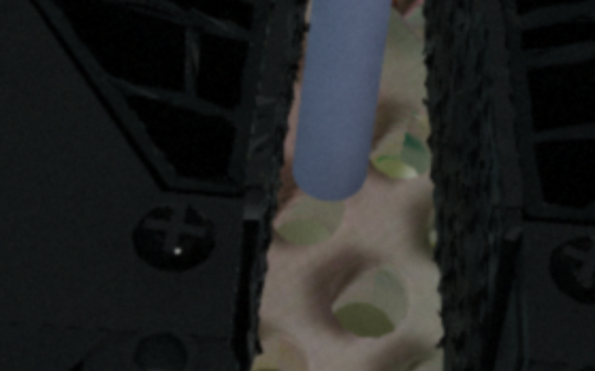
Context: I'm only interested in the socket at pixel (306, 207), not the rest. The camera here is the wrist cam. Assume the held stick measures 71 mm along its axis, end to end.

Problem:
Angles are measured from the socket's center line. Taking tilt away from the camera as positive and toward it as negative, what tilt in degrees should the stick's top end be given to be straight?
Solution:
-19°

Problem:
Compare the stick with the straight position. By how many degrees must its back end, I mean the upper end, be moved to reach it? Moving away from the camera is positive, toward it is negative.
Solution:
-19°

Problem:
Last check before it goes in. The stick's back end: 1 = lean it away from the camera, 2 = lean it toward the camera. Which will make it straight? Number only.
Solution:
2

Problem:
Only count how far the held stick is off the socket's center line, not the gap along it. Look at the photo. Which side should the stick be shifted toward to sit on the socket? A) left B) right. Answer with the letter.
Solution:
A

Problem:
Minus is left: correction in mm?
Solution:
-2.1 mm

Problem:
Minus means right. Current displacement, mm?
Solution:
-2.1 mm

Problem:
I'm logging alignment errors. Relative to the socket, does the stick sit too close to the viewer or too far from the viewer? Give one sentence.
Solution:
It sits too far from the viewer.
